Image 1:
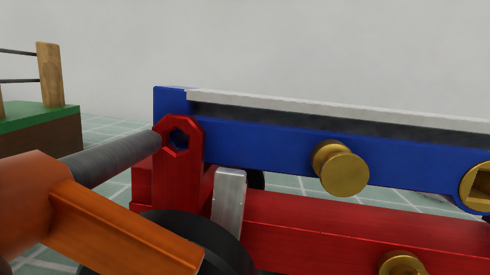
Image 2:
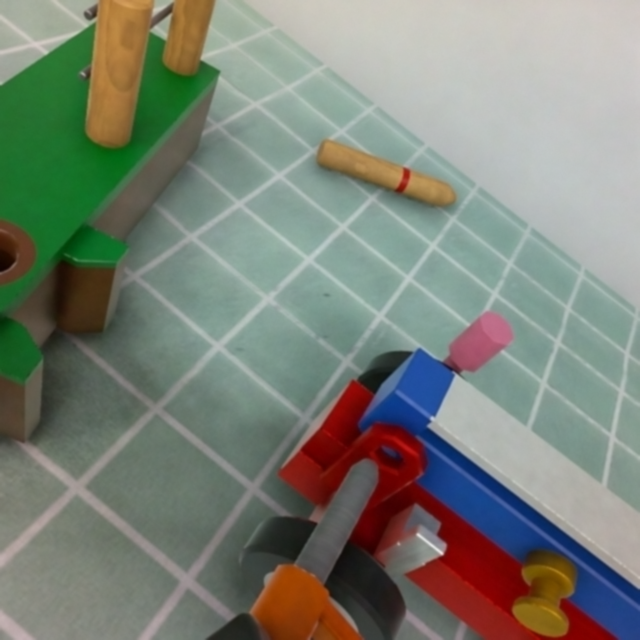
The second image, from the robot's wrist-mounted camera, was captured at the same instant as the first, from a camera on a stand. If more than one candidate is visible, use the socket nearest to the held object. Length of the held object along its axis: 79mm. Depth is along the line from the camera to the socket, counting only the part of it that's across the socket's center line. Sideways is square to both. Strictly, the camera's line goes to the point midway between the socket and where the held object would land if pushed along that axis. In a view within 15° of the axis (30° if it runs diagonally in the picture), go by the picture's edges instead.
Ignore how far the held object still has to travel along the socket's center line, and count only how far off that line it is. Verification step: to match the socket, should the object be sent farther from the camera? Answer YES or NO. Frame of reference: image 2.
YES
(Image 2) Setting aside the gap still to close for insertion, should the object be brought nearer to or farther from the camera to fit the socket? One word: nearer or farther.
farther
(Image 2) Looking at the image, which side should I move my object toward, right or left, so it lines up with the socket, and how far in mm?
Right, 3.8 mm
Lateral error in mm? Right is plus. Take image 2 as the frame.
-3.8 mm
